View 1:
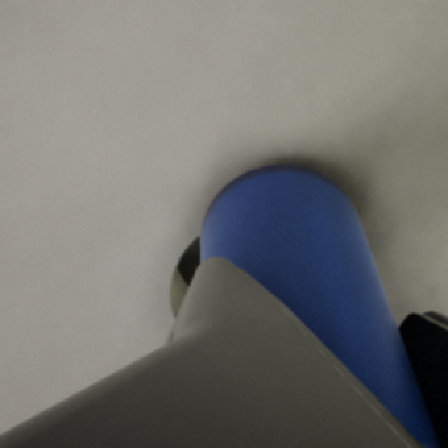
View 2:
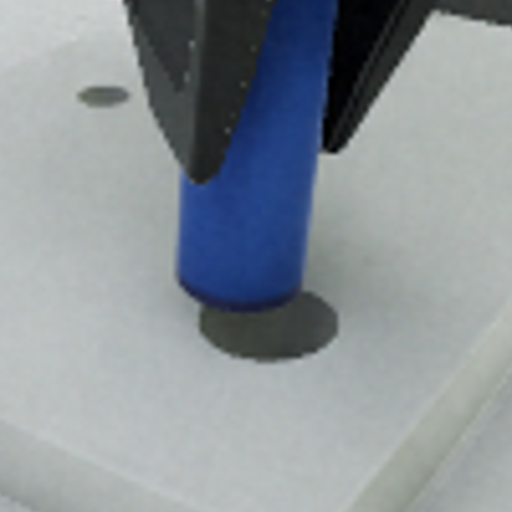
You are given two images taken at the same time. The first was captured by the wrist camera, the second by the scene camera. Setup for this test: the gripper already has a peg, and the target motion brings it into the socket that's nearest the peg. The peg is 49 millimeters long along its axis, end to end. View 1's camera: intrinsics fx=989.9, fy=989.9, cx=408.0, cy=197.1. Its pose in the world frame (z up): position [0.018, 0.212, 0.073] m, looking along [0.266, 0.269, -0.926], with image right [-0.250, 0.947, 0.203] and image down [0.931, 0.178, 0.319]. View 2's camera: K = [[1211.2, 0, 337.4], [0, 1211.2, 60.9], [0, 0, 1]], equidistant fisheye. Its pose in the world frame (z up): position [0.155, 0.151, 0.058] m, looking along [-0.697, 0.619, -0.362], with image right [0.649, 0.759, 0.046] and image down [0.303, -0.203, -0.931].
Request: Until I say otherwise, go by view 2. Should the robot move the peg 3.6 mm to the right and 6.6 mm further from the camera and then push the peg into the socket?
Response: Not yet. That move goes the wrong way. Tilt the peg's back end 3.1 degrees to the left and 3.6 degrees further from the camera, pivoting on its leading end. Move the peg 3.6 mm to the right and 6.6 mm nearer to the camera. Then guide it straight in.
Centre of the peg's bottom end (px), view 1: [281, 236]
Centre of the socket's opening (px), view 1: [253, 292]
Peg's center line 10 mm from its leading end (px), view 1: [288, 283]
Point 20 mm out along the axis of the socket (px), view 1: [267, 387]
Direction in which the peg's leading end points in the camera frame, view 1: [-0.19, -0.40, 0.90]
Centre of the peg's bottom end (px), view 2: [239, 277]
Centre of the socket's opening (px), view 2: [268, 320]
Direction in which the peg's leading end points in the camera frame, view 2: [-0.10, 0.90, 0.42]
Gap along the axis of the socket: 2.0 mm
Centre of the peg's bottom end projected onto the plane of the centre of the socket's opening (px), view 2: [239, 290]
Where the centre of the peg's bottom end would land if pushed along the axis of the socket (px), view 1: [279, 229]
